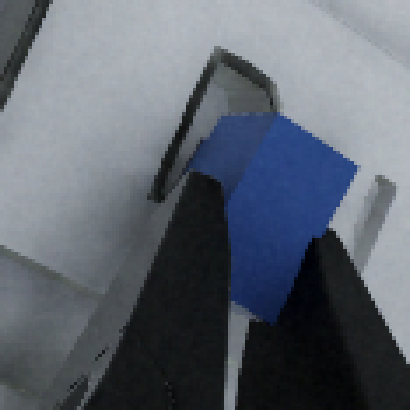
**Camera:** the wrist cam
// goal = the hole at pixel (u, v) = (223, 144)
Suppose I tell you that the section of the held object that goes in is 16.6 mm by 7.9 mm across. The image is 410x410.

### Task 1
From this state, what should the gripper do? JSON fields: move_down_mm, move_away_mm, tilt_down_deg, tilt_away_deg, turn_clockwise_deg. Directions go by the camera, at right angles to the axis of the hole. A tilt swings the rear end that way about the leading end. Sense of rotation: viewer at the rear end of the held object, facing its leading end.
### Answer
{"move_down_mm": -8.8, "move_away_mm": 5.6, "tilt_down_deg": 1, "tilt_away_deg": 11, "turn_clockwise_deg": -5}

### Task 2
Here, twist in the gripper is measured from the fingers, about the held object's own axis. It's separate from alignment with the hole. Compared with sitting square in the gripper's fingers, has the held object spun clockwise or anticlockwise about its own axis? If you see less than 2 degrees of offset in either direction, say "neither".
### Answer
Clockwise
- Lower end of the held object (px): (194, 207)
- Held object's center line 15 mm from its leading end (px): (238, 214)
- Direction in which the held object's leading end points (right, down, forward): [-0.32, -0.03, 0.95]
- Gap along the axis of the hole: 4 mm
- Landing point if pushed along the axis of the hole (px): (180, 205)
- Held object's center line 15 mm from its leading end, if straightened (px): (259, 218)
